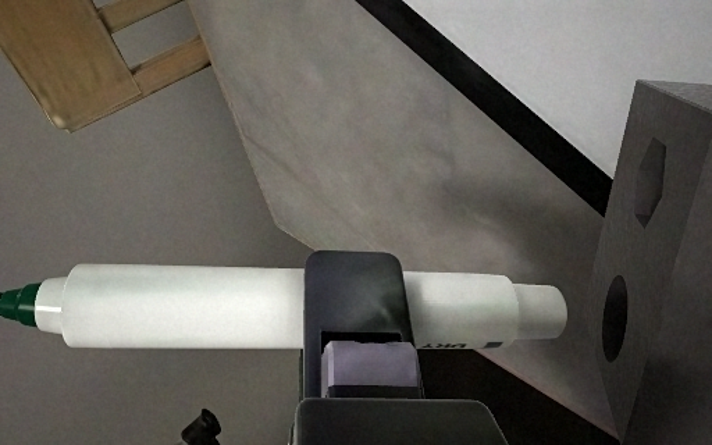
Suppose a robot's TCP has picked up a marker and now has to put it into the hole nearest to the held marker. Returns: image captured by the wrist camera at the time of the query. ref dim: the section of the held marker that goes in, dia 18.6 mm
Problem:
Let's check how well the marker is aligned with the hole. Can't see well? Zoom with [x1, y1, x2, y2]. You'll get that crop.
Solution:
[350, 155, 640, 445]
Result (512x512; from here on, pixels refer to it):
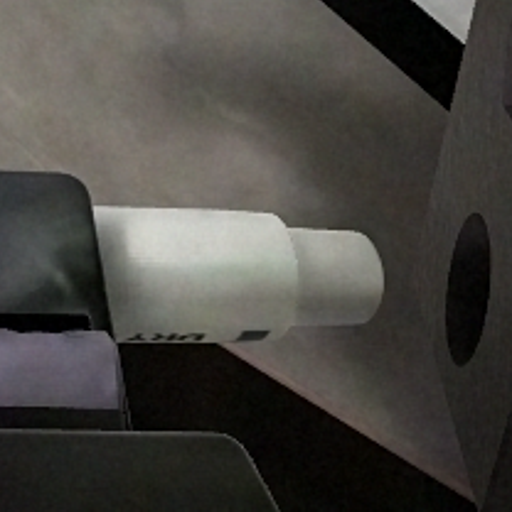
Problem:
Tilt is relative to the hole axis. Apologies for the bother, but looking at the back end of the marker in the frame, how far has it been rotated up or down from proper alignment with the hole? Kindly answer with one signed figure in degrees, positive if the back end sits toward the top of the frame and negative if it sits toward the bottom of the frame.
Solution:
-7.8°
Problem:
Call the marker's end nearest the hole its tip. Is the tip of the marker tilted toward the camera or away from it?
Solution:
away
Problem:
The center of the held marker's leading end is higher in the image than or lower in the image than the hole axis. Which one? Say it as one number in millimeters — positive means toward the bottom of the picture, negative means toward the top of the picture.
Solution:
1
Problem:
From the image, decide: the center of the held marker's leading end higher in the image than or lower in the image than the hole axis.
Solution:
lower
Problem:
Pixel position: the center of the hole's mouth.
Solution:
(466, 288)
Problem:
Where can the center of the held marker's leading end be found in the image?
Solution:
(361, 277)
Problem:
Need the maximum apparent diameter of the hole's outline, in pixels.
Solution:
155
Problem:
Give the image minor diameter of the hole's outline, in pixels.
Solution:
43
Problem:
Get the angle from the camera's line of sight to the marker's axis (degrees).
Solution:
60.5
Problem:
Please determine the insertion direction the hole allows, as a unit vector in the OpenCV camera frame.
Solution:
[0.97, 0.13, -0.22]
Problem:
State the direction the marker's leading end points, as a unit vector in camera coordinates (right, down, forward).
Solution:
[0.99, 0.04, 0.16]
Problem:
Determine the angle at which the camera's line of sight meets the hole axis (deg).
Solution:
75.8
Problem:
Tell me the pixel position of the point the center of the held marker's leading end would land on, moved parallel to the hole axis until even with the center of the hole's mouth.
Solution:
(466, 294)
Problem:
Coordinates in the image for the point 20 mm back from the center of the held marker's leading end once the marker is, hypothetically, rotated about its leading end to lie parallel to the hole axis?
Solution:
(221, 255)
